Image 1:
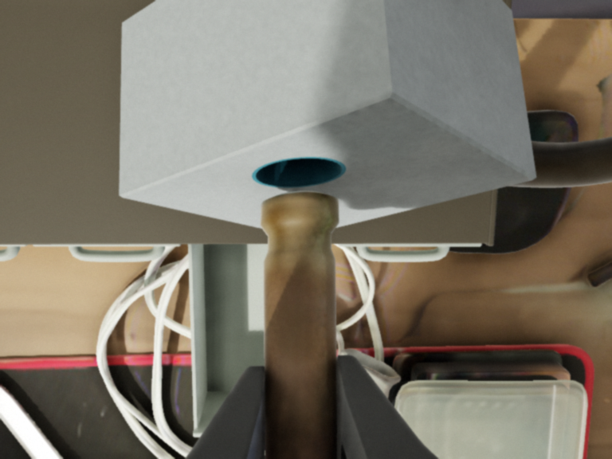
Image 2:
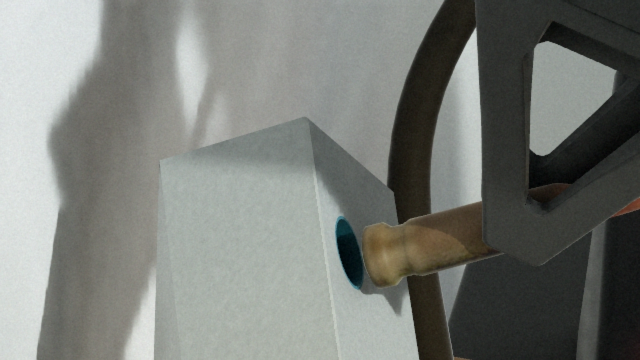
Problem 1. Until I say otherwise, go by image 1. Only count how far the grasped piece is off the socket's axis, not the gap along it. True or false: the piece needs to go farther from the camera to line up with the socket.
False
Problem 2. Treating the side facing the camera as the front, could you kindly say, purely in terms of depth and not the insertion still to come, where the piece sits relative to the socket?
Behind it
